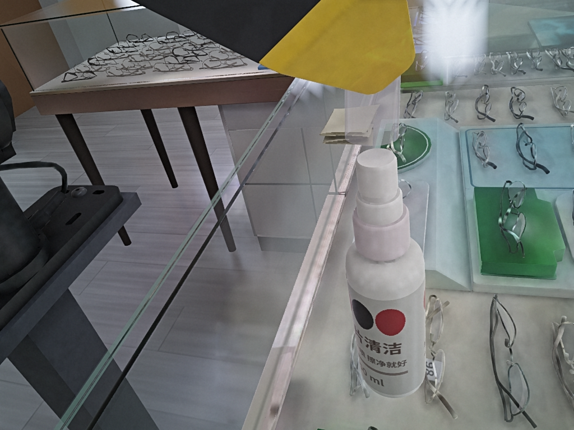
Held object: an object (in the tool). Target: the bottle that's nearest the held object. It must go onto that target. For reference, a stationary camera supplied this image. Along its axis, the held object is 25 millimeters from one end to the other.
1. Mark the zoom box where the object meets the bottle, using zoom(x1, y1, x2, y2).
zoom(300, 60, 430, 190)
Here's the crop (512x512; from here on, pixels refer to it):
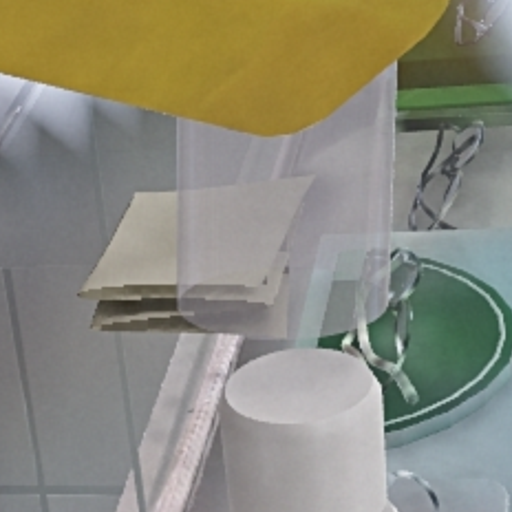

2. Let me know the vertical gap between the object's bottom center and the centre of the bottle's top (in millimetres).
5

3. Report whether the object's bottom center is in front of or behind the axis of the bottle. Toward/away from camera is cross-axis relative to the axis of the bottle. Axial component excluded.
Behind

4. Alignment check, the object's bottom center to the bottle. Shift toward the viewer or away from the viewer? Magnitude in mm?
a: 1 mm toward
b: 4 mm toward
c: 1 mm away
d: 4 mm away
b

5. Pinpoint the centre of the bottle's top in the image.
(298, 383)

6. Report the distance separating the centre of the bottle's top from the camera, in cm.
14.4 cm

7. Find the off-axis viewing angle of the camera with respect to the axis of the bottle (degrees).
60

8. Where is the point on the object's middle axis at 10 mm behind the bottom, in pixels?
(284, 176)

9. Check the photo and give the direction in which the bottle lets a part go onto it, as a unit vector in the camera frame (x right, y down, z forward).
[0.18, 0.80, 0.58]

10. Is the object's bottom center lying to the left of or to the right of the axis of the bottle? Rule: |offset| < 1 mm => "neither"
neither

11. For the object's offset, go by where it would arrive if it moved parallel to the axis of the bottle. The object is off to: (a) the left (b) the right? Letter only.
a

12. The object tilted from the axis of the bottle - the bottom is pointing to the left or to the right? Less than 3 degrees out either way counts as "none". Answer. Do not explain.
Left

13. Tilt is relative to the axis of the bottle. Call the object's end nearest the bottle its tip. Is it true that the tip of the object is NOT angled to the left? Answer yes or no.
no

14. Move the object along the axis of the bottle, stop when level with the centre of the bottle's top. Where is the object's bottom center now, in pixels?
(286, 359)

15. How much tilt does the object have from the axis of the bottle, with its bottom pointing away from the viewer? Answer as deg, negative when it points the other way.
-7

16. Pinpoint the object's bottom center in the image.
(282, 301)
